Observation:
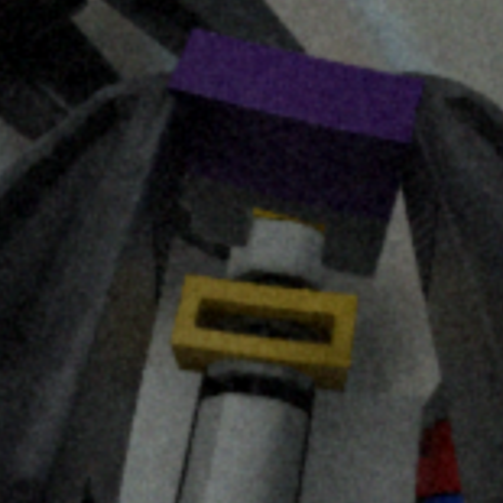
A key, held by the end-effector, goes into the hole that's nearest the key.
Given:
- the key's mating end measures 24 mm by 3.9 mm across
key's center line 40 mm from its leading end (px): (296, 98)
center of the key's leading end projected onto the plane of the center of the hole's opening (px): (281, 357)
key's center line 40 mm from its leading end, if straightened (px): (291, 98)
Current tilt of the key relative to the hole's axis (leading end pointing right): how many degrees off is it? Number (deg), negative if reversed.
-1
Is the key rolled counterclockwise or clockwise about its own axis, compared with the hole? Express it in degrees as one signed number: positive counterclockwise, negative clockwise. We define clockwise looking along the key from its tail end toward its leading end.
-8
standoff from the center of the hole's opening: 50.5 mm
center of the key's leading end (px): (285, 254)
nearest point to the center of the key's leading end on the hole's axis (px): (264, 208)
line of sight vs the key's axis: 23°
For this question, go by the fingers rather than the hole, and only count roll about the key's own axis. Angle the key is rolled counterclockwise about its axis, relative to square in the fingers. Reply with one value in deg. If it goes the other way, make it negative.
-15
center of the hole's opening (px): (265, 322)
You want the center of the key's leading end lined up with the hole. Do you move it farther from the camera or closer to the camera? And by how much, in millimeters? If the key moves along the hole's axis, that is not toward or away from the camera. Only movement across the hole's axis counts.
farther, 7.2 mm
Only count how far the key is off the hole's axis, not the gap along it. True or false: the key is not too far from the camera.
True
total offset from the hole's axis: 7.7 mm
